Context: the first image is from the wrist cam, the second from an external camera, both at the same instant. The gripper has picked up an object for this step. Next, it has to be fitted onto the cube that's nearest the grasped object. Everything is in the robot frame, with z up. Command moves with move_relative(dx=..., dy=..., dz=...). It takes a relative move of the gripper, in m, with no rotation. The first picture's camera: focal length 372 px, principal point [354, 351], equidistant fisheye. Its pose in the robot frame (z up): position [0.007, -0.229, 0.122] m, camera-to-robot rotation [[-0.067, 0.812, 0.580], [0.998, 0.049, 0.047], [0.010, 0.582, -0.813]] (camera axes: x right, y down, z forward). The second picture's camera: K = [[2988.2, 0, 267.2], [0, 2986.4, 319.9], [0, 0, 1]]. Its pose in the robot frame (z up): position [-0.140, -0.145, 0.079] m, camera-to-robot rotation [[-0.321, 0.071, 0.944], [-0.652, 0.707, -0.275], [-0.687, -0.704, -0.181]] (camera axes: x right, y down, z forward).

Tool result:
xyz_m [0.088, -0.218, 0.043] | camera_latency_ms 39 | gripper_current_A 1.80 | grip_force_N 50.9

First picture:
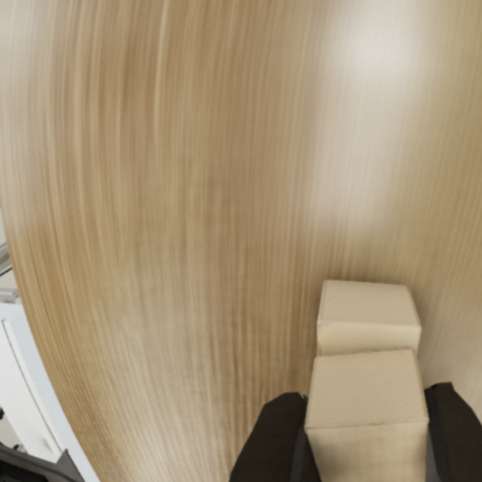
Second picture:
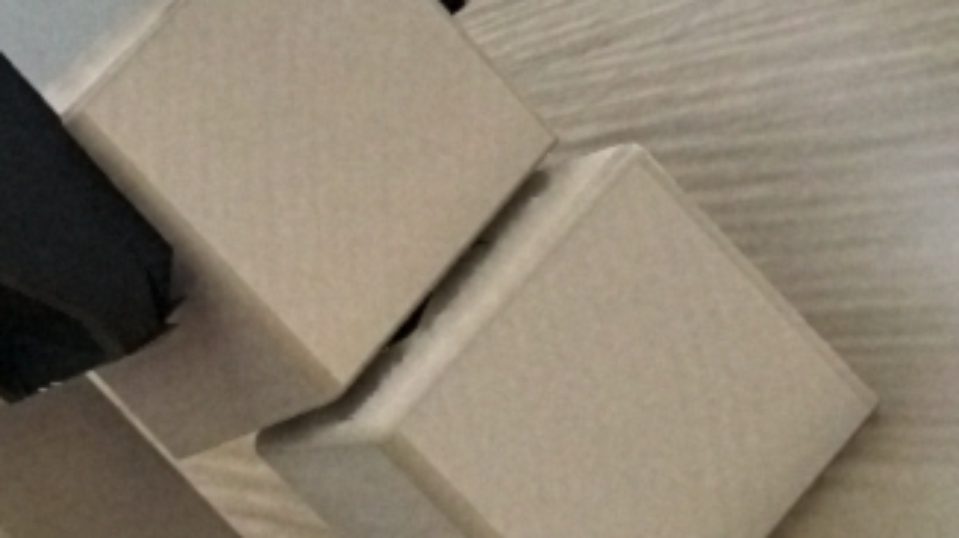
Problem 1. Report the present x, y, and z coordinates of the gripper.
[0.088, -0.218, 0.043]
